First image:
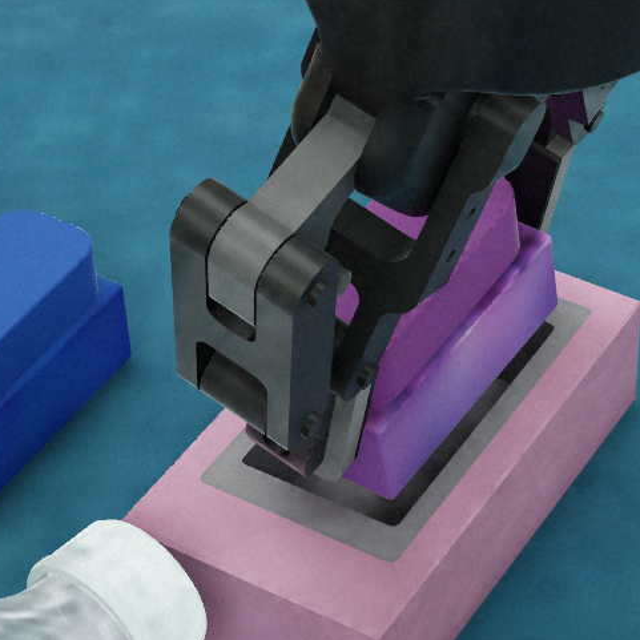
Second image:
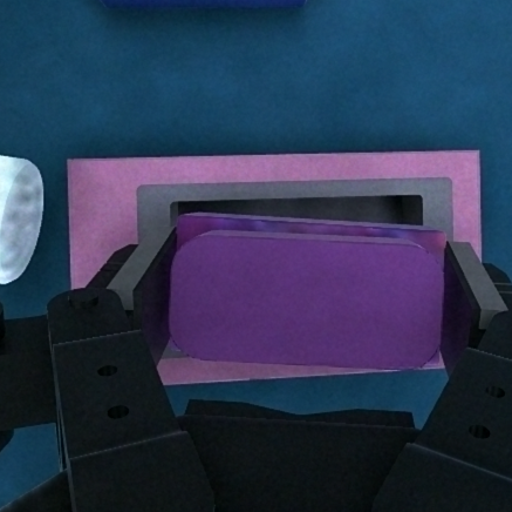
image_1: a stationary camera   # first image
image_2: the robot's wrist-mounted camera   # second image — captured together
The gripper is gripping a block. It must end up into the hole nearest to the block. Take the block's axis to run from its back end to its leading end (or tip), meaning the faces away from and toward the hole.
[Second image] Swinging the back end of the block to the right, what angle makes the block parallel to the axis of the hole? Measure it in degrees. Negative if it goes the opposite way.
+7
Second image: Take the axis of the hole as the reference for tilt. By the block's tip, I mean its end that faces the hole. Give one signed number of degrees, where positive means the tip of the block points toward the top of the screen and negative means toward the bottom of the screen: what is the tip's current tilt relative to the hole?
-2
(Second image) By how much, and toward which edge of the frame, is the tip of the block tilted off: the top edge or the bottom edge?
2° toward the bottom edge
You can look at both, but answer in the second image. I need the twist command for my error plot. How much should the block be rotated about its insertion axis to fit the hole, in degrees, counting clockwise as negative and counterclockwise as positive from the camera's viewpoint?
5°
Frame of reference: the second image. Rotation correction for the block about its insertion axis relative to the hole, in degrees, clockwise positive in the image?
-5
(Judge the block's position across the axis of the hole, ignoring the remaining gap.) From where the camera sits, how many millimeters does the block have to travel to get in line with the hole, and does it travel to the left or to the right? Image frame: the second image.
2.0 mm, to the left
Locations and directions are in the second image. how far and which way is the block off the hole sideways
2.0 mm right
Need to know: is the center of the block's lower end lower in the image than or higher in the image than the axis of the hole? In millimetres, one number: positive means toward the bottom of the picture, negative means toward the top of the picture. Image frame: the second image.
+2.4
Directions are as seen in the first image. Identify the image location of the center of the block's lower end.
(418, 374)
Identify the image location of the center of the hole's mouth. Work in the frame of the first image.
(403, 392)
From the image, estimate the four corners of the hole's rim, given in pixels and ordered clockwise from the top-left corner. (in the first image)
(410, 271), (558, 326), (395, 528), (239, 462)
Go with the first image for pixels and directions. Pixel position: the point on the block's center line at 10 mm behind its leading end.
(412, 340)
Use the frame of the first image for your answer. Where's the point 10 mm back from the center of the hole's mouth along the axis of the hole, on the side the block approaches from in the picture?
(402, 357)
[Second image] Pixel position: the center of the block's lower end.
(309, 278)
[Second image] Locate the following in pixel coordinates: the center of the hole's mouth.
(300, 266)
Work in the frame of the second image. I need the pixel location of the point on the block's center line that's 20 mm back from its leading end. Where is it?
(309, 290)
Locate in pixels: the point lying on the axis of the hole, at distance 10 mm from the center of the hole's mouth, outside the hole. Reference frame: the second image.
(304, 272)
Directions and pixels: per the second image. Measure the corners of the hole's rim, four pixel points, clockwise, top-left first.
(169, 201), (422, 194), (425, 327), (173, 340)
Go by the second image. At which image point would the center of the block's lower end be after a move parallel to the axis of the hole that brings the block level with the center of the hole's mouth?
(307, 274)
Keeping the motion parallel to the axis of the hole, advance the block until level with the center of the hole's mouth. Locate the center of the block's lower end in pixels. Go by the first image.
(418, 391)
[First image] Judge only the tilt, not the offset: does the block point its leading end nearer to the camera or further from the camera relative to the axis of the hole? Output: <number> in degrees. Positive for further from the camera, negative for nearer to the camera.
+4
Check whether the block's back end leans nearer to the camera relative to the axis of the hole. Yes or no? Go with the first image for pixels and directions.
Yes
